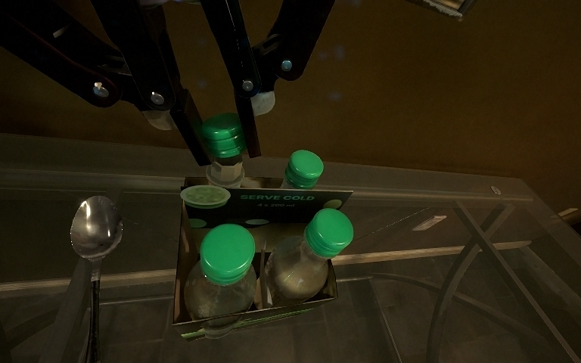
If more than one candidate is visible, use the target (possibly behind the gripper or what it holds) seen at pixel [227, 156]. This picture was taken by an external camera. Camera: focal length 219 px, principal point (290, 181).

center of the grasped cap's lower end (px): (230, 146)
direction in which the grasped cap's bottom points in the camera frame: [0.09, 0.74, 0.66]
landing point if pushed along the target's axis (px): (229, 154)

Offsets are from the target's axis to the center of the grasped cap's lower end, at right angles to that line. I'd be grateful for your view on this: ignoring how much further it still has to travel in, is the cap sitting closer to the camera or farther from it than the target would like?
farther

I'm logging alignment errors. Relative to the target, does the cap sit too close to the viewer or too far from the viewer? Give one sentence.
It sits too far from the viewer.

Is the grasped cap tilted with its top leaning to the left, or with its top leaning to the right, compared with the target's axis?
left

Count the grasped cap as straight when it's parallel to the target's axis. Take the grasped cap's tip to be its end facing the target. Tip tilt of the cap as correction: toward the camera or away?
As correction, the tip should be tilted 11° away from the camera.

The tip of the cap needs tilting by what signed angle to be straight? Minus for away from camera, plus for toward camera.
-11°
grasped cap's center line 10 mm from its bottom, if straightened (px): (231, 134)
